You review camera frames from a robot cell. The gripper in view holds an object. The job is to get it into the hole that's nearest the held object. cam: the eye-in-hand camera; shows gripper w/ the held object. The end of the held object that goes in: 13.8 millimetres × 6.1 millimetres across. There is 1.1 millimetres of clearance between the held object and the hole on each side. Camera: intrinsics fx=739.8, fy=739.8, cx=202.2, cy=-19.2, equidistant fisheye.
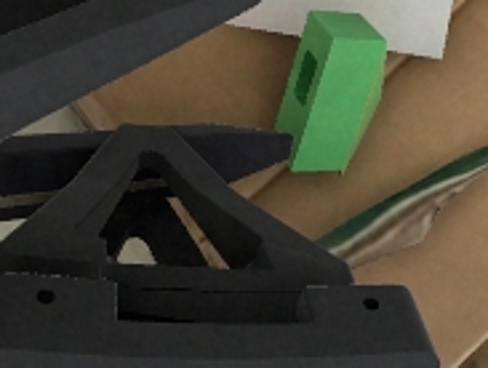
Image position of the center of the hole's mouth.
(305, 78)

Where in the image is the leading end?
(291, 146)

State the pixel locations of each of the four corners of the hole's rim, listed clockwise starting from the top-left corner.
(306, 48), (318, 61), (303, 108), (293, 93)

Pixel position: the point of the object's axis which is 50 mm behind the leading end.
(128, 167)

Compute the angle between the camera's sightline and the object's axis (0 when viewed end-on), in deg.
60.4 deg

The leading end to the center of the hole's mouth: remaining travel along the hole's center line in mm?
4.7 mm

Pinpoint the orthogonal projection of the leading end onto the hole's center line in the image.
(291, 77)

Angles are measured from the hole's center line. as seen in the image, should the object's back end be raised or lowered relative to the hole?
it should be raised.

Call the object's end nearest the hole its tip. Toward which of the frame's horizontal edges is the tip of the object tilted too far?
Toward the top edge

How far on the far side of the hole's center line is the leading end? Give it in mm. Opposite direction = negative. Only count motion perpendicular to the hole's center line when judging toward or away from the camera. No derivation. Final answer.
-0.6

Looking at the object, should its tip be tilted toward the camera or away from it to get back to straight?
toward

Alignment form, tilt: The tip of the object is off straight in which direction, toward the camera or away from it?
The tip is off straight by 3.3° away from the camera.

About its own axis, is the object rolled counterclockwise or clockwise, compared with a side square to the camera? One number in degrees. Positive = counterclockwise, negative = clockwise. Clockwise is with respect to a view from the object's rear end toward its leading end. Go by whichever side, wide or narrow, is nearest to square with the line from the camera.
-33.7

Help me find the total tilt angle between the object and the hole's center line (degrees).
7.3 deg
